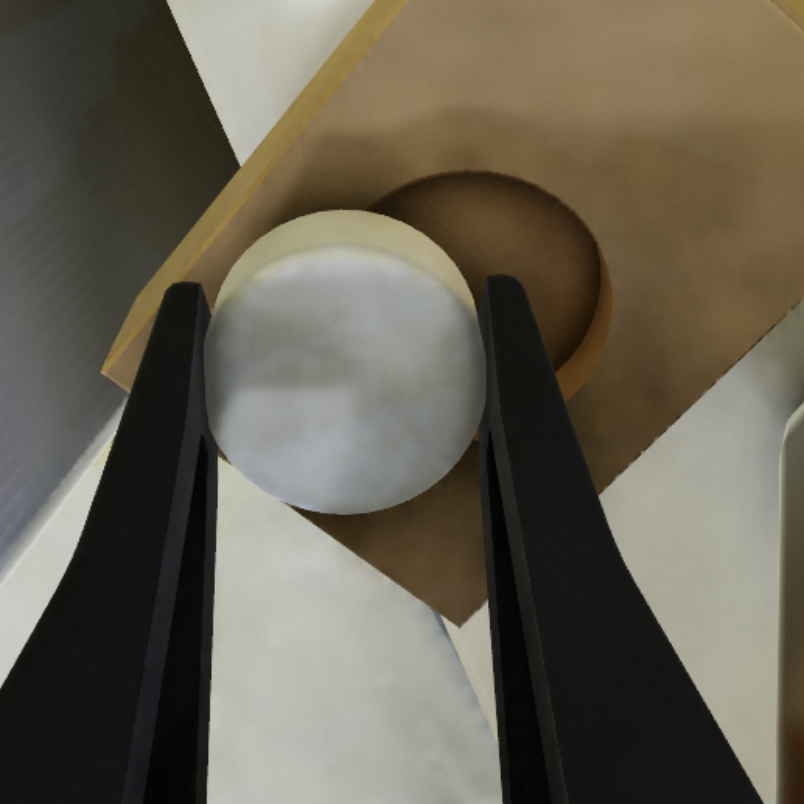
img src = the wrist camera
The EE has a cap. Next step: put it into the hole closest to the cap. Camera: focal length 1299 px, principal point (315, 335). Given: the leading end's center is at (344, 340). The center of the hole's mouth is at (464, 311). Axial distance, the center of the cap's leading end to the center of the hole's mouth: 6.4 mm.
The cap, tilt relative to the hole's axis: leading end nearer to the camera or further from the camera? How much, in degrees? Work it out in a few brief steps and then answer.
If it were straight, the cap would be seen about 23° from end-on
It's seen about 19° from end-on
Its tail end leans 23 - 19 = 4° nearer to the camera, so its leading end points further from the camera
Final answer: Further, 4°

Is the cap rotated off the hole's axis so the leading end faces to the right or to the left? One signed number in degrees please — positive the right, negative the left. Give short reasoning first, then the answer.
Leading end at (344, 340)
10 mm back along its center line: (343, 370)
If it were straight, that would be at (341, 377)
The difference has a component of 1.8 px to the right
At about 9.37 px/mm, that's 1.8 / 9.37 = 0.2 mm
Its tail end leans asin(0.2 / 10) = 1° that way, so its leading end points to the left
Final answer: -1

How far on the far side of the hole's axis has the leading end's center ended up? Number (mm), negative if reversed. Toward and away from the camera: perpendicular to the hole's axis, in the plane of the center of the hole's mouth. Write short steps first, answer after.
Leading end at (344, 340), hole at (464, 311)
Gap along the axis ≈ 6.4 mm
Pushed straight in, it lands at (346, 319)
Its miss has a component of 3.9 px further from the camera
Scale that way ≈ 7.85 px/mm
Offset = 3.9 / 7.85 = 0.5 mm
Final answer: 0.5

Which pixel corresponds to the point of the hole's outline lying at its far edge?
(466, 441)

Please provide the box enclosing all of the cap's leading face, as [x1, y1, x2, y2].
[211, 209, 479, 463]

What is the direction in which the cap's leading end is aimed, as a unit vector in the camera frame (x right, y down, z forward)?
[0.04, -0.31, 0.95]

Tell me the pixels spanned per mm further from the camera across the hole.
7.9
